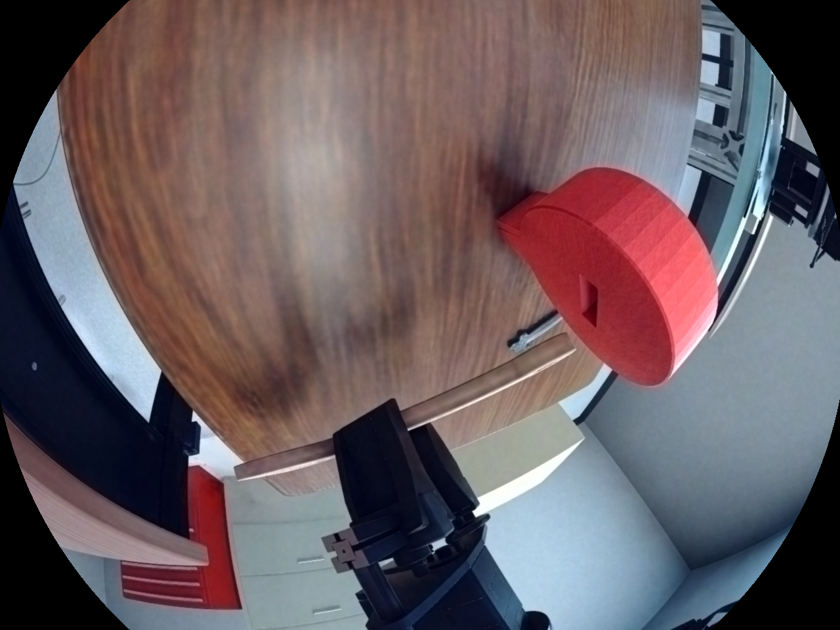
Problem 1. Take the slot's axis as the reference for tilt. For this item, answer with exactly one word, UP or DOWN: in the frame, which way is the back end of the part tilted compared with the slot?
UP
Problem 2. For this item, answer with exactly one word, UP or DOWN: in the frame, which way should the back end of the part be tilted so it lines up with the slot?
DOWN
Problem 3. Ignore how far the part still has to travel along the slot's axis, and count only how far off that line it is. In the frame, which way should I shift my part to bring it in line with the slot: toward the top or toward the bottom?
top
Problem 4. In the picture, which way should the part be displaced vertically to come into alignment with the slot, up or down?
Up
